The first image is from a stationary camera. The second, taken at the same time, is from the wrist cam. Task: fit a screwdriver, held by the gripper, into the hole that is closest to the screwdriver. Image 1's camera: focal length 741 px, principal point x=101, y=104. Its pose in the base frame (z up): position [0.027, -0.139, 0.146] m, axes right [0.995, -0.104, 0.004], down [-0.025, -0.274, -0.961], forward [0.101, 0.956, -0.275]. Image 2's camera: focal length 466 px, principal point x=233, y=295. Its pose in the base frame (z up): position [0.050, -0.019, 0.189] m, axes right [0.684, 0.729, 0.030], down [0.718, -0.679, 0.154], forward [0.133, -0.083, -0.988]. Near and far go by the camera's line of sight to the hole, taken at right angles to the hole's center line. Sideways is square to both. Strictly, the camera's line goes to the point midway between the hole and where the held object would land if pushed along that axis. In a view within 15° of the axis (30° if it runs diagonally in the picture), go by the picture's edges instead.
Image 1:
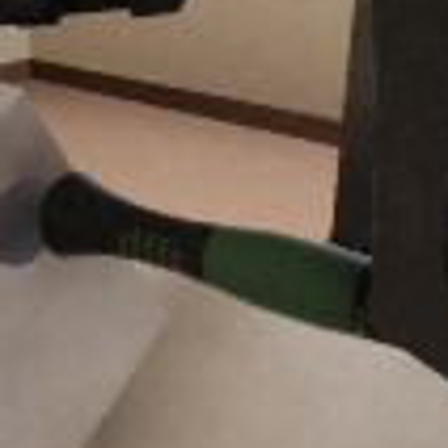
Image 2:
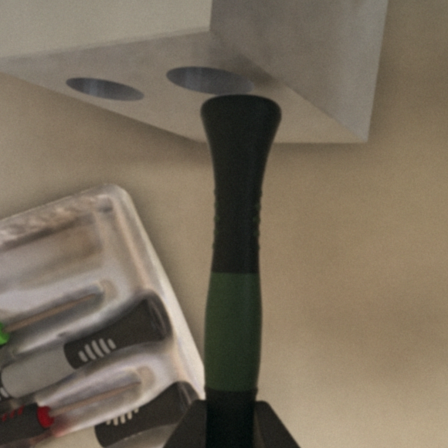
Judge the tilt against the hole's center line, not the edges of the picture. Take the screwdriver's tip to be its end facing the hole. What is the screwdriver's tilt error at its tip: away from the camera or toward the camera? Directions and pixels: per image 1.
The tip is off by 2° toward the camera.

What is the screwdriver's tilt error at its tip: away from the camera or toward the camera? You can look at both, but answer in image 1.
The tip is off by 2° toward the camera.

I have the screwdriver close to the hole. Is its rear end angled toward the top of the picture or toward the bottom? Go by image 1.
Top

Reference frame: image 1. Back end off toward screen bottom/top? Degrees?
Toward screen top, 5°

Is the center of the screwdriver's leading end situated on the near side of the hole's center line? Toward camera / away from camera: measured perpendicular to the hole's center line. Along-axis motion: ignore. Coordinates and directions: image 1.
no

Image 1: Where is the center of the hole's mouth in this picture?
x=25, y=221

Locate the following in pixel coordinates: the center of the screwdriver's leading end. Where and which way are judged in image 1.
x=62, y=211

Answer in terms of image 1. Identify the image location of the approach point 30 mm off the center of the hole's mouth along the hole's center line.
x=137, y=271

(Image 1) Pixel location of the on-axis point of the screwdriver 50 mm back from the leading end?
x=287, y=275

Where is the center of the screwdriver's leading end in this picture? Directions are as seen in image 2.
x=241, y=101

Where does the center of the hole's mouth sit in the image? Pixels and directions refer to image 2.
x=210, y=82

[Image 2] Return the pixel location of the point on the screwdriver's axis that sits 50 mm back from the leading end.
x=233, y=328

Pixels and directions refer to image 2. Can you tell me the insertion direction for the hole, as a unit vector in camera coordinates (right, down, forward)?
[0.11, -0.98, -0.15]

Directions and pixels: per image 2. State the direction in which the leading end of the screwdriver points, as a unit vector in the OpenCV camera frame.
[0.03, -0.99, -0.10]

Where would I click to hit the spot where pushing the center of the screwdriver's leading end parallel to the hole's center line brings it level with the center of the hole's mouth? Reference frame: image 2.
x=243, y=84

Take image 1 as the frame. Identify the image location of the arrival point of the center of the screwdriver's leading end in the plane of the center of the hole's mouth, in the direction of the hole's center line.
x=51, y=206
